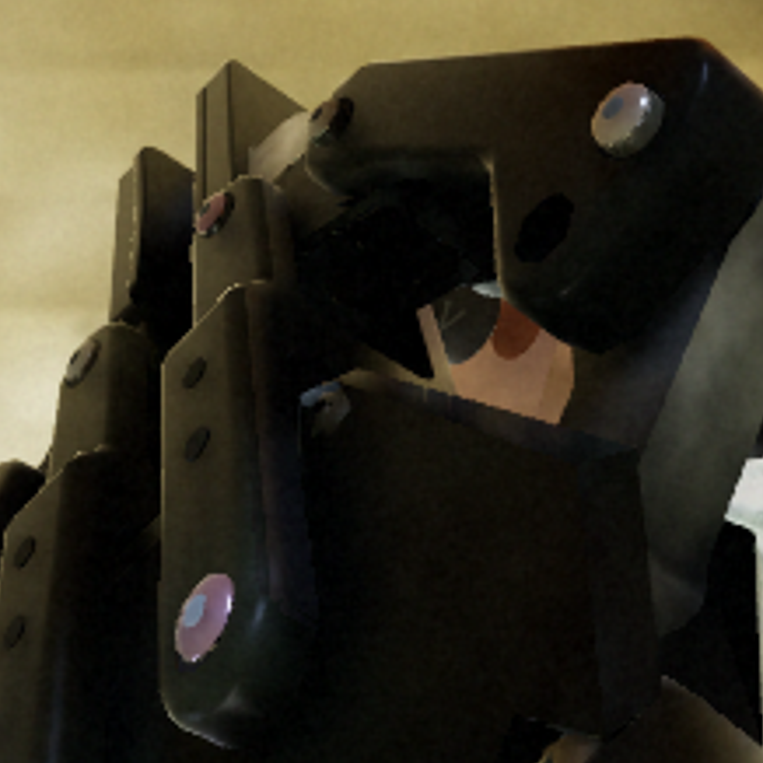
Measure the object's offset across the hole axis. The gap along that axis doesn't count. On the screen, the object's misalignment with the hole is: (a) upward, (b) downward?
(b) downward

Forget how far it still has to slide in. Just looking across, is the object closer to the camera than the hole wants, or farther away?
closer

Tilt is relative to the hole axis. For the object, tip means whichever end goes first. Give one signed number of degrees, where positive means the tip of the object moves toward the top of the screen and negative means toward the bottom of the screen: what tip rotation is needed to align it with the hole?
11

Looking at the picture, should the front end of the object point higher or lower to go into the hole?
higher

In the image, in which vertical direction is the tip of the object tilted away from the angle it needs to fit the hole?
Down
